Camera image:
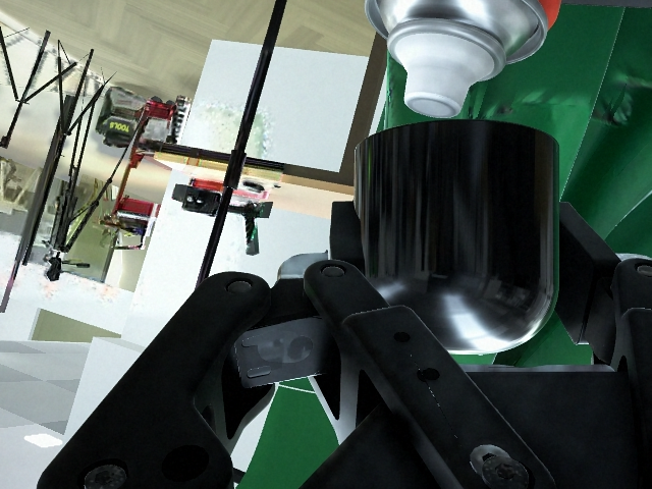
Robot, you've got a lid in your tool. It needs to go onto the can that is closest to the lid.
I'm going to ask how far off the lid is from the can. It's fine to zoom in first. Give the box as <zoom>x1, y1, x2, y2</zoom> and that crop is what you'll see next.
<zoom>290, 20, 620, 350</zoom>
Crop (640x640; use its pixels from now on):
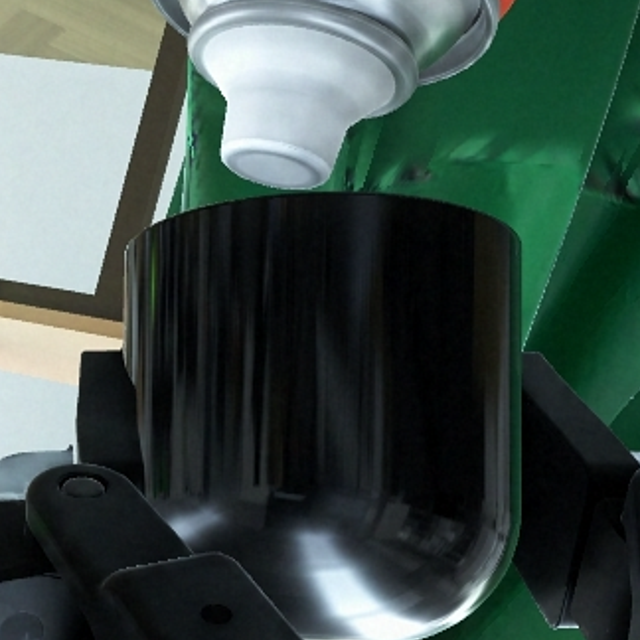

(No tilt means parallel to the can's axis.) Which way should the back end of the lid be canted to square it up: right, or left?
It should be canted left.

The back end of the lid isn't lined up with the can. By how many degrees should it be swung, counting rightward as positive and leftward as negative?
-13°
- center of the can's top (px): (273, 170)
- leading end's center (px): (316, 258)
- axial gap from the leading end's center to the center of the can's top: 10.3 mm
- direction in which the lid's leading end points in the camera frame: [0.04, -0.99, 0.15]

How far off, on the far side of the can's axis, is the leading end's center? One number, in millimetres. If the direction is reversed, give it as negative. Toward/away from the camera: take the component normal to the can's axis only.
2.3
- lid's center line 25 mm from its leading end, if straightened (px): (273, 431)

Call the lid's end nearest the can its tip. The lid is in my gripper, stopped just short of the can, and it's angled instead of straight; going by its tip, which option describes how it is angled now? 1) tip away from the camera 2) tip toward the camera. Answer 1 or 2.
1

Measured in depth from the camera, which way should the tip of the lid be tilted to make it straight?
Toward the camera
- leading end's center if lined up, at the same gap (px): (255, 240)
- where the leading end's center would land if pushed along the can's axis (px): (333, 188)
